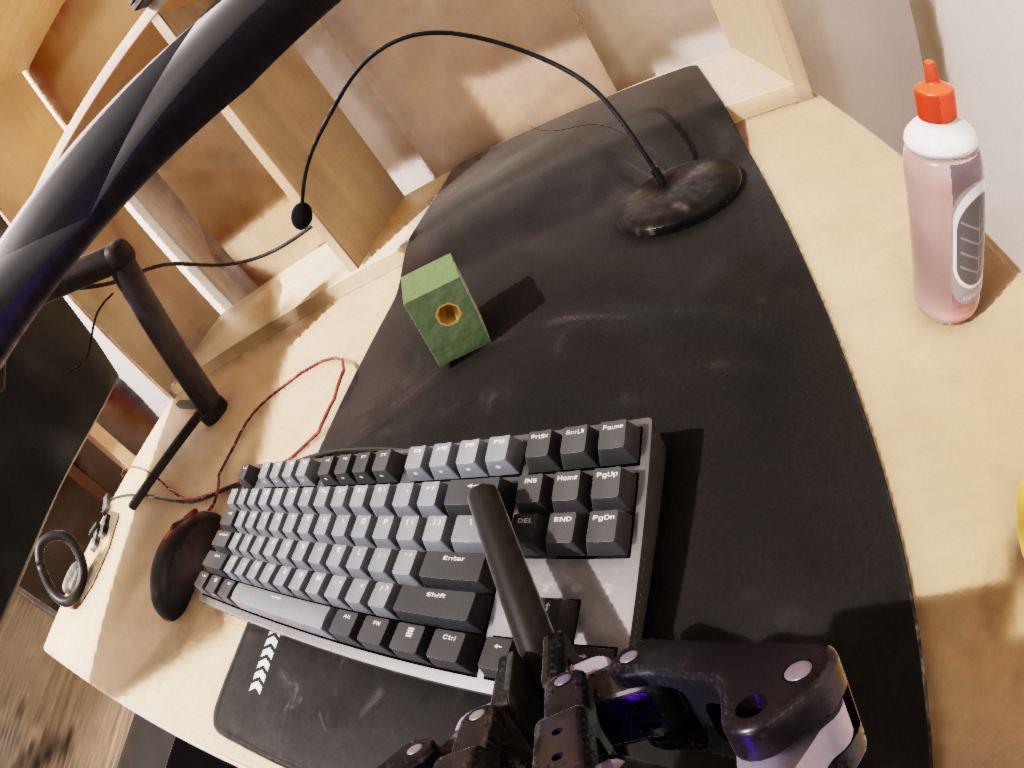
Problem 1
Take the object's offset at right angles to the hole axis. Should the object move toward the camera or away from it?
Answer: away

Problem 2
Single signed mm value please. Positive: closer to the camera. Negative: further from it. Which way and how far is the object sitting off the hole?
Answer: 3.9

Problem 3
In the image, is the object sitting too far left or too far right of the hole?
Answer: Left

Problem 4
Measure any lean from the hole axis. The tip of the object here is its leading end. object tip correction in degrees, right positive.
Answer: 3

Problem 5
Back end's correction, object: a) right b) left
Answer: b
